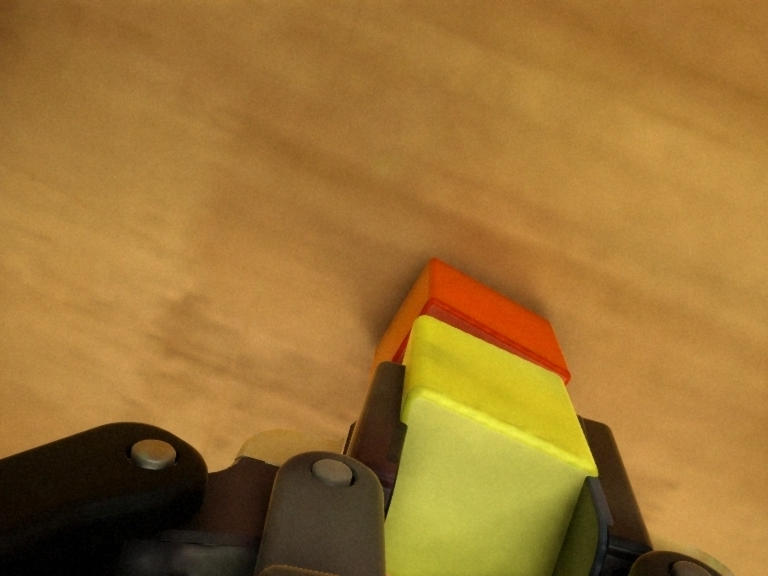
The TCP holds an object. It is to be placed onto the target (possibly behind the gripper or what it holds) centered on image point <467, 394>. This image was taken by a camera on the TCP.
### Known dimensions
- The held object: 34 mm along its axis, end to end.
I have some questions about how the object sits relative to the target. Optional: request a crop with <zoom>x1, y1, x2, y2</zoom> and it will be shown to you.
<zoom>330, 186, 720, 576</zoom>
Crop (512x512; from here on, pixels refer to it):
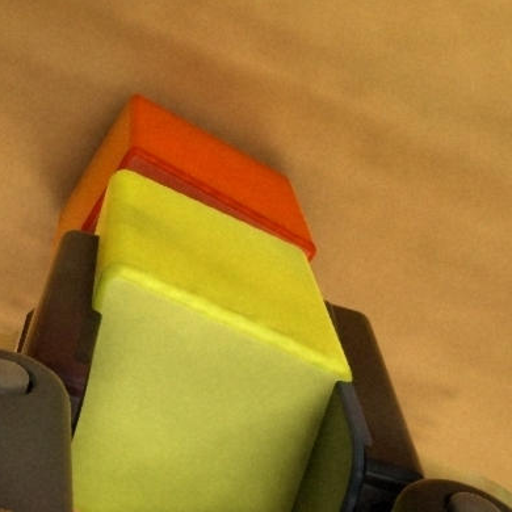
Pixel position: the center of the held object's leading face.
(182, 303)
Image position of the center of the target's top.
(179, 273)
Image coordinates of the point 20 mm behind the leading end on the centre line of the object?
(187, 374)
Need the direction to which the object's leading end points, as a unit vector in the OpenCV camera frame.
[0.07, -0.27, 0.96]
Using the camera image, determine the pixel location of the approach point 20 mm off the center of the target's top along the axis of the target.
(185, 334)
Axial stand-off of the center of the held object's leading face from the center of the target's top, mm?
18 mm
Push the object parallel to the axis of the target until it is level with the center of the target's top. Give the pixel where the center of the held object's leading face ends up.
(177, 251)
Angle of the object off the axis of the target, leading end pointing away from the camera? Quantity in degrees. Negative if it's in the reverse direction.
1
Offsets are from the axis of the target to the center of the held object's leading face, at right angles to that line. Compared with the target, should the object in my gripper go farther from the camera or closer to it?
It should go farther from the camera.
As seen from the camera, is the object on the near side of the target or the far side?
near
